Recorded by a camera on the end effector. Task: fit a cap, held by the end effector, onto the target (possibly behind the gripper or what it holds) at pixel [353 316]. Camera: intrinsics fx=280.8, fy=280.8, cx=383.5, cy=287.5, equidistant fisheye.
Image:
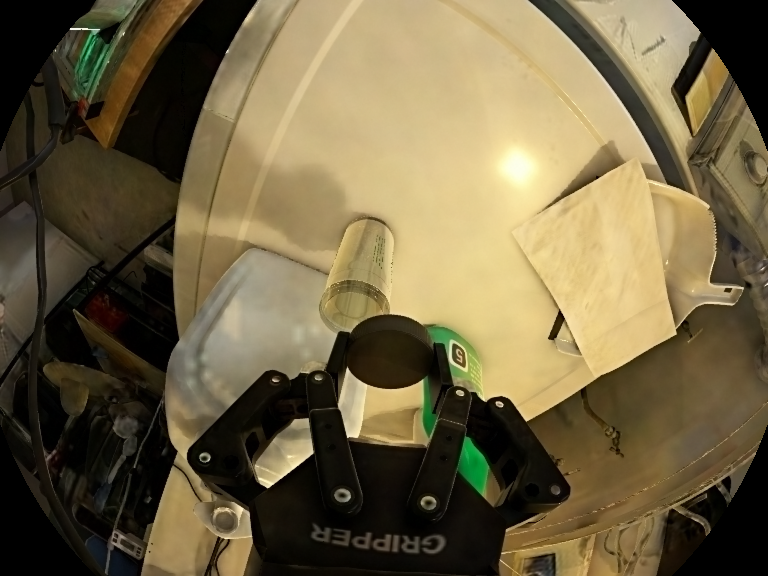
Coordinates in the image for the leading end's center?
(390, 347)
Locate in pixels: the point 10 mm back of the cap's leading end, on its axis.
(389, 359)
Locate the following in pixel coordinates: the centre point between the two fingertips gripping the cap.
(390, 348)
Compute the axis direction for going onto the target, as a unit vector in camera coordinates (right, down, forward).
[0.06, -0.62, 0.78]
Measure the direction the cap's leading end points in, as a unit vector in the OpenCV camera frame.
[0.04, -0.54, 0.84]
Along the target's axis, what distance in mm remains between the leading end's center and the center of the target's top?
19.2 mm
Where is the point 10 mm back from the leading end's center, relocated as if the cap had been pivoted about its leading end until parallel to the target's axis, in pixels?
(389, 360)
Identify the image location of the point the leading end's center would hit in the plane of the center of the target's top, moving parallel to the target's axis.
(391, 324)
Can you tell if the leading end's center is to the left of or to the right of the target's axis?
right
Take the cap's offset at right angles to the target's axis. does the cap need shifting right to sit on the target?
no
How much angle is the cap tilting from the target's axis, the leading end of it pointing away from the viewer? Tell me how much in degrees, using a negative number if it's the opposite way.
6
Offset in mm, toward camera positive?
-3.1 mm
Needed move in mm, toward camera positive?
3.1 mm
